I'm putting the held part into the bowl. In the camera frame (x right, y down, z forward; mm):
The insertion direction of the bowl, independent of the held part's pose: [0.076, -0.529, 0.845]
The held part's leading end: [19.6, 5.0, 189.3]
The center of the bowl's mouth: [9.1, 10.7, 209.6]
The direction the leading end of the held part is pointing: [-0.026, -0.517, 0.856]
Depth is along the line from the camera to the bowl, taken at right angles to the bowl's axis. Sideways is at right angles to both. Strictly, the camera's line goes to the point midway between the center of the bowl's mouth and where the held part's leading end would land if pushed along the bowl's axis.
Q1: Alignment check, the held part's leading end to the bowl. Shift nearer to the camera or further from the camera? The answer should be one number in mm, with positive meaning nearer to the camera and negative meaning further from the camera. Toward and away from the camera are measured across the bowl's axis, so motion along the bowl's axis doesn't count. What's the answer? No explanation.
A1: -15.5

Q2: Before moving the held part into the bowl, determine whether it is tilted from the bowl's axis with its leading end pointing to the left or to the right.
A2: left

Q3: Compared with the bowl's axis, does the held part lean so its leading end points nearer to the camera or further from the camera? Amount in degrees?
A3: further, 1 degree

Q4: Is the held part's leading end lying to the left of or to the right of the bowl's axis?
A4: right
